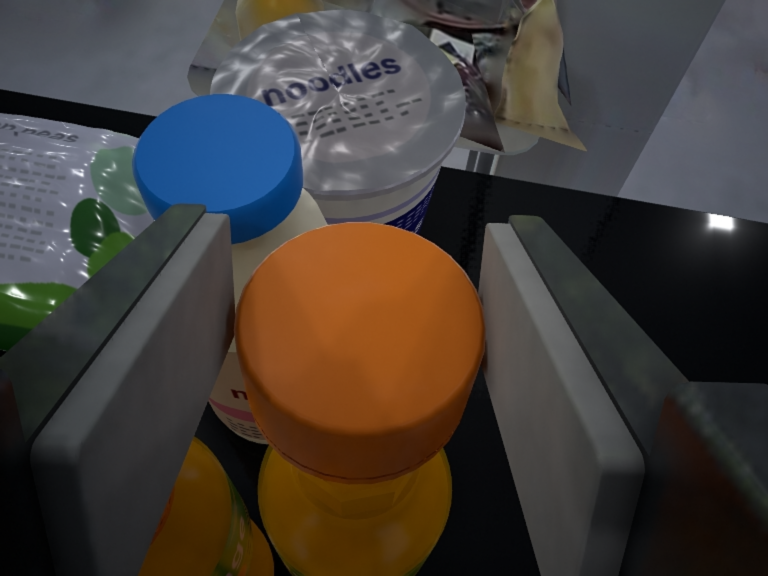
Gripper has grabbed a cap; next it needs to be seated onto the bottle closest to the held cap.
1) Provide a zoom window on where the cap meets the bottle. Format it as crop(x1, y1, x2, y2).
crop(150, 156, 570, 576)
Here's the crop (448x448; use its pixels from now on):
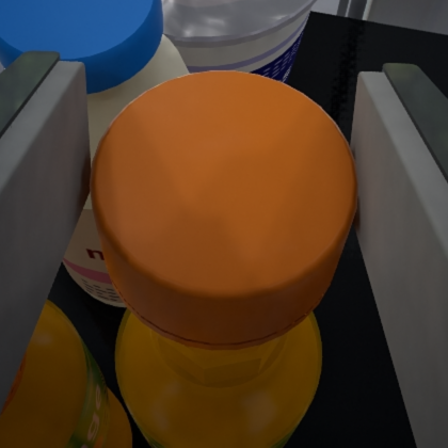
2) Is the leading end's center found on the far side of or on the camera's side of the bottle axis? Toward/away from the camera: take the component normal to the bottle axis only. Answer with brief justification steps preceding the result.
Leading end at (222, 235), bottle at (220, 295)
Gap along the axis ≈ 35.9 mm
Pushed straight on, it lands at (220, 312)
Its miss has a component of 16.8 px towards the camera
Scale that way ≈ 5.31 px/mm
Offset = 16.8 / 5.31 = 3.2 mm
Answer: camera's side
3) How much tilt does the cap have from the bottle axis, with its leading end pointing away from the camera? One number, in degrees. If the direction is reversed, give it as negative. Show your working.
If it were straight, the cap would be seen about 23° from end-on
It's seen about 26° from end-on
Its upper end leans 26 - 23 = 3° away from the camera, so its leading end points towards the camera
Answer: -3
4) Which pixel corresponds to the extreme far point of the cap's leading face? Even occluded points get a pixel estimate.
(224, 138)
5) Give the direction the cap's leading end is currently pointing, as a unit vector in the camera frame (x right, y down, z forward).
[-0.06, 0.56, 0.83]
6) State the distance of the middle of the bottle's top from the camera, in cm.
13.3 cm
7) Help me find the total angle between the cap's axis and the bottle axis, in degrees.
3°
